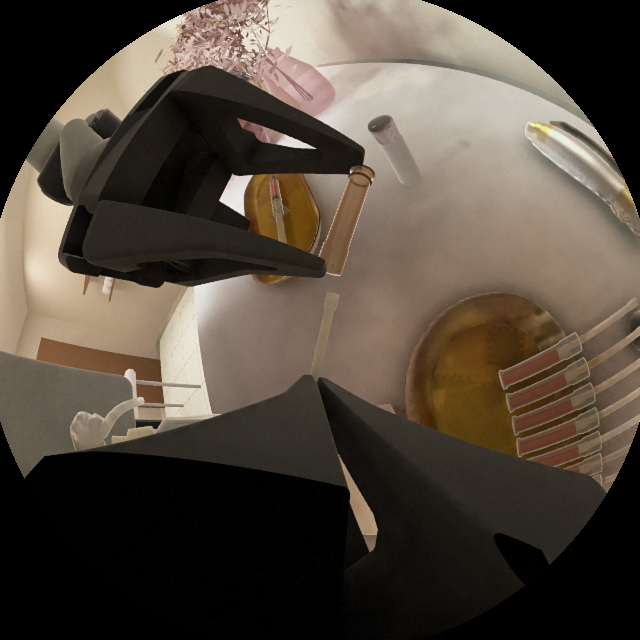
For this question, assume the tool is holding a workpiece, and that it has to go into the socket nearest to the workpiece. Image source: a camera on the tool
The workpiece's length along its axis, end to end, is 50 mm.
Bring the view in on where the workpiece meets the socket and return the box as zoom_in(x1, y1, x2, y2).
zoom_in(270, 250, 430, 410)
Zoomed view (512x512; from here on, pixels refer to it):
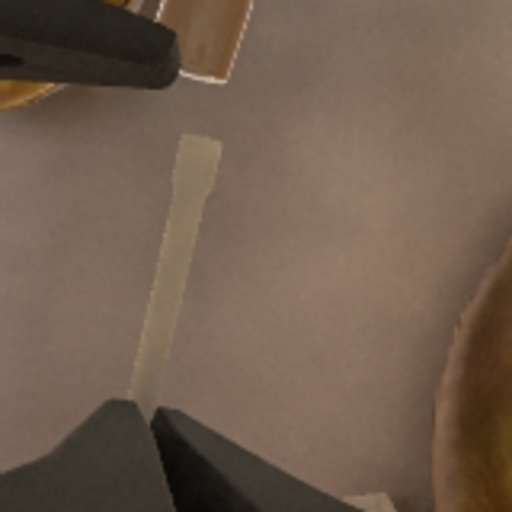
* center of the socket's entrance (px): (185, 66)
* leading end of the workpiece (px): (202, 136)
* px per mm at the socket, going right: 9.6
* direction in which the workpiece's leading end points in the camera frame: [0.21, -0.97, -0.13]
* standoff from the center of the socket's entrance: 6.8 mm
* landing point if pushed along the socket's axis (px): (221, 71)
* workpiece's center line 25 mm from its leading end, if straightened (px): (131, 372)
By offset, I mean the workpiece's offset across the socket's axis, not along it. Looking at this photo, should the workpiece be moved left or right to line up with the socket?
It should be moved left.
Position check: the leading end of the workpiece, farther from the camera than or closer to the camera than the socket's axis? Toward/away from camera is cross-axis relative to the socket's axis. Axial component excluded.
closer
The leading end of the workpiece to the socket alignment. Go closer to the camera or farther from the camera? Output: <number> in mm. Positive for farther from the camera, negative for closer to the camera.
+3.4
